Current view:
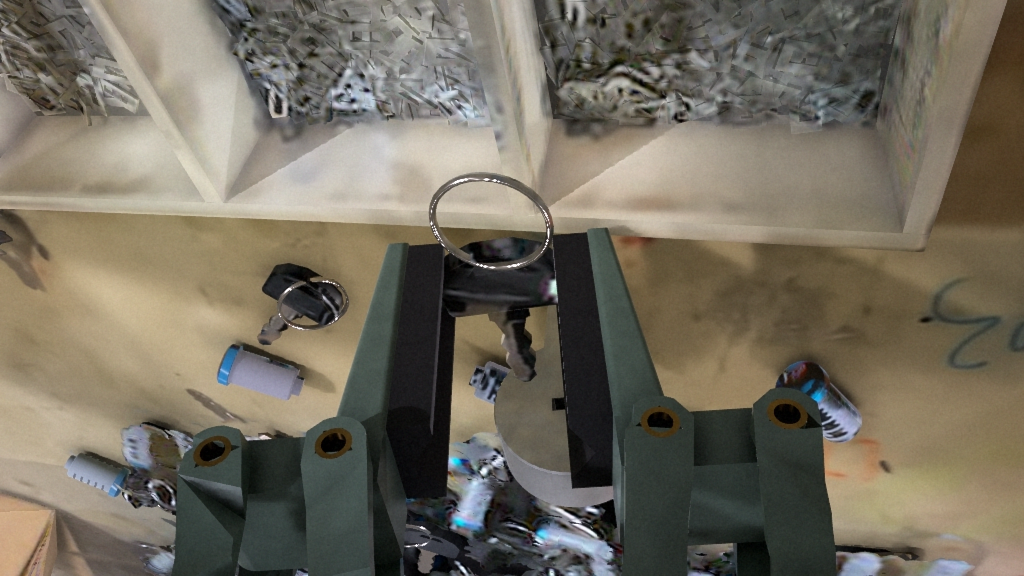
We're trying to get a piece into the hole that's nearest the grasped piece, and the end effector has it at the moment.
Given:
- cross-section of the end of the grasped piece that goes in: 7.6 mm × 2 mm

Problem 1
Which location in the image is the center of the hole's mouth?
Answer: [571, 402]

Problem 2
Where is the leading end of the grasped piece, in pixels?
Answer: [526, 378]

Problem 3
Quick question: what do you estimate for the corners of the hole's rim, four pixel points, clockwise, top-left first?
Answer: [554, 398], [587, 395], [588, 406], [554, 409]

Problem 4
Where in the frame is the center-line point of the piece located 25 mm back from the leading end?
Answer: [513, 326]

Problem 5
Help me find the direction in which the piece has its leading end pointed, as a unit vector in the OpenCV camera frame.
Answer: [0.15, 0.58, 0.80]

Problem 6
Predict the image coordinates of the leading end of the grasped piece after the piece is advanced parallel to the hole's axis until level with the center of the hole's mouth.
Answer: [532, 403]

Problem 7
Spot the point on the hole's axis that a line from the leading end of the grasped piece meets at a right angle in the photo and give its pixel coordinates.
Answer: [566, 377]

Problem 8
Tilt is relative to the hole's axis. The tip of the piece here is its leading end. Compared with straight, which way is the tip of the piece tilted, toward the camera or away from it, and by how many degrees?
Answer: Away from the camera, 6°

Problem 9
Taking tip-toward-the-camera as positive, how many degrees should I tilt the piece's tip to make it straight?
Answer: 6 degrees

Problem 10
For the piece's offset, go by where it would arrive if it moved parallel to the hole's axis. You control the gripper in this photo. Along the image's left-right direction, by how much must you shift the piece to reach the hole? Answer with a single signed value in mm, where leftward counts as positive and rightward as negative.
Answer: -10.3 mm

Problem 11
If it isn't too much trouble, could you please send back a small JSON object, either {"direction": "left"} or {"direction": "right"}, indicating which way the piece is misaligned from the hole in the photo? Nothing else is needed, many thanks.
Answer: {"direction": "left"}

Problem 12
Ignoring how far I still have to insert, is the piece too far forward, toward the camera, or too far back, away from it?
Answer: It's too far back.

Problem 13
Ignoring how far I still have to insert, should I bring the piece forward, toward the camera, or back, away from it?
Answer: I should bring it forward.
